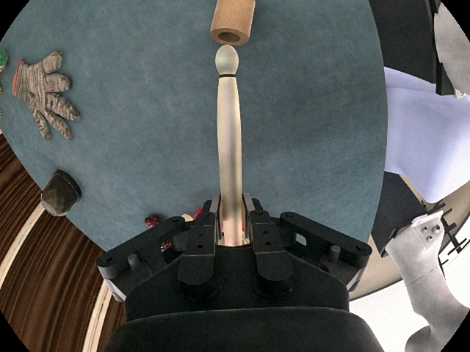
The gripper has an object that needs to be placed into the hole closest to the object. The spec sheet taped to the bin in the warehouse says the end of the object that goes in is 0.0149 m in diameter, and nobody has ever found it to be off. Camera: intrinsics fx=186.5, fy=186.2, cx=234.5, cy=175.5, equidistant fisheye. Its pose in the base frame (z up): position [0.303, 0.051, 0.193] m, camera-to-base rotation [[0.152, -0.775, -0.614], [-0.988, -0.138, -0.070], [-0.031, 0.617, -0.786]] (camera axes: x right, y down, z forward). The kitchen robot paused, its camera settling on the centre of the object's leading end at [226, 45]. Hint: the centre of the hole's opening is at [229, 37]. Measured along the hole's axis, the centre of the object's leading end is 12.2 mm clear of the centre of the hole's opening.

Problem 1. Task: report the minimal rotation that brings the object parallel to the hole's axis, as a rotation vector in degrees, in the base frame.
[-4, 9, -10]

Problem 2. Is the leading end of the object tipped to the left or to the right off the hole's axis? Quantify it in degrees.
Left, 11°

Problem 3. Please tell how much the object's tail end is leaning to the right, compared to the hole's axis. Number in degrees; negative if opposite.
11

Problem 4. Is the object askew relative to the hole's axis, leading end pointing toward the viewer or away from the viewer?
Toward

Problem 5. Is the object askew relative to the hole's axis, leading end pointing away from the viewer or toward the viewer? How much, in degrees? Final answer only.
Toward, 9°

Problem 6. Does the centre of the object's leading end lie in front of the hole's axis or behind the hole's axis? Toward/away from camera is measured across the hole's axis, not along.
In front

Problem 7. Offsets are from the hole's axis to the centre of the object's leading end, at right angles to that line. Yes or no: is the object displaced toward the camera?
Yes

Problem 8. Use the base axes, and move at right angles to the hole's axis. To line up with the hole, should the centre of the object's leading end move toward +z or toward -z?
-z

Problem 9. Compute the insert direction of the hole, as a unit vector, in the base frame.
[0.91, 0.00, -0.40]

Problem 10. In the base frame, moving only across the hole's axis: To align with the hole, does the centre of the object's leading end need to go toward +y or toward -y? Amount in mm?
+y, 0.2 mm
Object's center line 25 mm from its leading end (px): [227, 80]
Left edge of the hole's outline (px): [217, 35]
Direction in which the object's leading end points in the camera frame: [-0.03, -0.91, -0.41]
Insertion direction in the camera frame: [0.15, -0.96, -0.24]
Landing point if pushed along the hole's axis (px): [229, 30]
